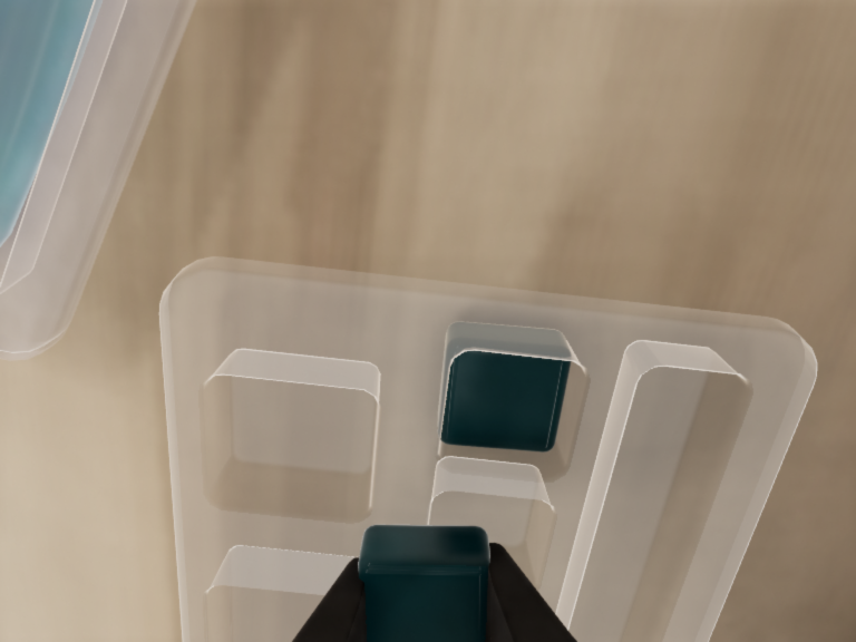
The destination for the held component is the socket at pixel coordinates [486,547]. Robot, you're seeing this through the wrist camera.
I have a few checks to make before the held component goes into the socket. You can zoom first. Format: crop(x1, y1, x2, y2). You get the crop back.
crop(190, 252, 580, 642)
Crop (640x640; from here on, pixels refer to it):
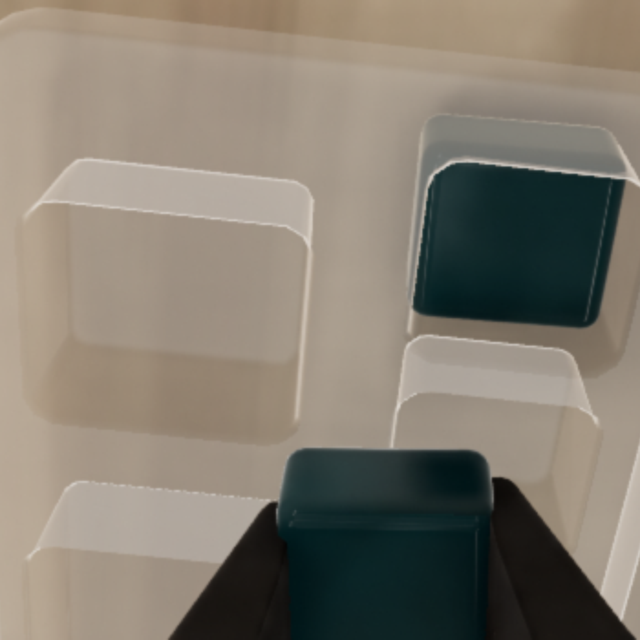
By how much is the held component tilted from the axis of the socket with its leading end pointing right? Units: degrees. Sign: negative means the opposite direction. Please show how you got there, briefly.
Leading end at (388, 516)
10 mm back along its center line: (385, 596)
If it were straight, that would be at (386, 597)
The difference has a component of 0.5 px left
At about 10.53 px/mm, that's 0.5 / 10.53 = 0.0 mm
Its tail end leans asin(0.0 / 10) = 0° that way
So: 0
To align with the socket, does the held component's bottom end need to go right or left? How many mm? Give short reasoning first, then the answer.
Leading end at (388, 516), socket at (486, 485)
Gap along the axis ≈ 7.1 mm
Pushed straight in, it lands at (390, 467)
Its miss has a component of 95.8 px left
Scale that way ≈ 9.09 px/mm
Offset = 95.8 / 9.09 = 10.5 mm
So: 10.5 mm right
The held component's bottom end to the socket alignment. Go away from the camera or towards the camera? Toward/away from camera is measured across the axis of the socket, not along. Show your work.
Leading end at (388, 516), socket at (486, 485)
Gap along the axis ≈ 7.1 mm
Pushed straight in, it lands at (390, 467)
Its miss has a component of 18.8 px towards the camera
Scale that way ≈ 7.0 px/mm
Offset = 18.8 / 7.0 = 2.7 mm
So: away
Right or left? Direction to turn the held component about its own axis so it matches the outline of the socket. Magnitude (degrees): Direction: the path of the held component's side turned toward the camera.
7° right
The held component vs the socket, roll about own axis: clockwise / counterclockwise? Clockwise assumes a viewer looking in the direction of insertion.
counterclockwise
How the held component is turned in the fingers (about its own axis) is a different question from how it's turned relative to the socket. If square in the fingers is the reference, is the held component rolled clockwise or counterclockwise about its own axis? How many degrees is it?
1° counterclockwise
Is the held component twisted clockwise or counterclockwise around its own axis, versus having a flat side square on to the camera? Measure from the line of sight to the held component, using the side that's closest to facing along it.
counterclockwise
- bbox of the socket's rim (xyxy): [375, 391, 606, 571]
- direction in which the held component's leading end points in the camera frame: [0.03, -0.40, 0.92]
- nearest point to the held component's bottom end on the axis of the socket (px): (490, 535)
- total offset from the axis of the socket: 10.9 mm
